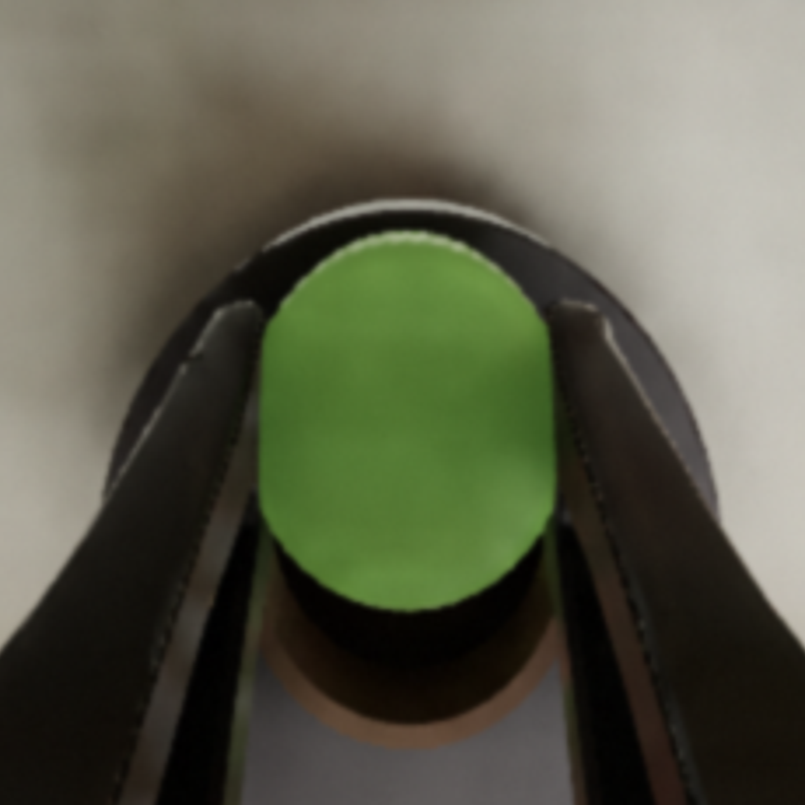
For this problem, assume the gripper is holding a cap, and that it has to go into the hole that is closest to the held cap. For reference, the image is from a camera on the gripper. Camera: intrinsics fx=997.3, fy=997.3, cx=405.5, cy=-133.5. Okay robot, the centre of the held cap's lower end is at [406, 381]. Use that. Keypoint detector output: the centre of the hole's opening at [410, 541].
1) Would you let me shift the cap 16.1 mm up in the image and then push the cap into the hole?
Not yet. That move goes the wrong way. Swing the cap's rear end 3 degrees down in the image, pivoting on its leading end. Shift the cap 16.1 mm down in the image. Then push it straight in.
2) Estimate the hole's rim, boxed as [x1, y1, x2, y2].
[257, 374, 563, 723]
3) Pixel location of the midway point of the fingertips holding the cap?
[406, 347]
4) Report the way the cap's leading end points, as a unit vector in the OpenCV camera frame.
[0.00, 0.32, 0.95]
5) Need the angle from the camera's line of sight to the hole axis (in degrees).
18 degrees
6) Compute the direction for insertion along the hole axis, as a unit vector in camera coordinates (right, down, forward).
[-0.01, 0.27, 0.96]
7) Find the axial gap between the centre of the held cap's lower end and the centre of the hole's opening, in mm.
4.7 mm
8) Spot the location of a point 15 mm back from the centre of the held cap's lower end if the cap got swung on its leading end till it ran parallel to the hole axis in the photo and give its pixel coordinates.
[407, 419]
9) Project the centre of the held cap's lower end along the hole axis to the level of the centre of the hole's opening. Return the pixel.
[406, 372]
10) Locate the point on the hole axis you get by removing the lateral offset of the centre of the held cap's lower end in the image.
[410, 559]
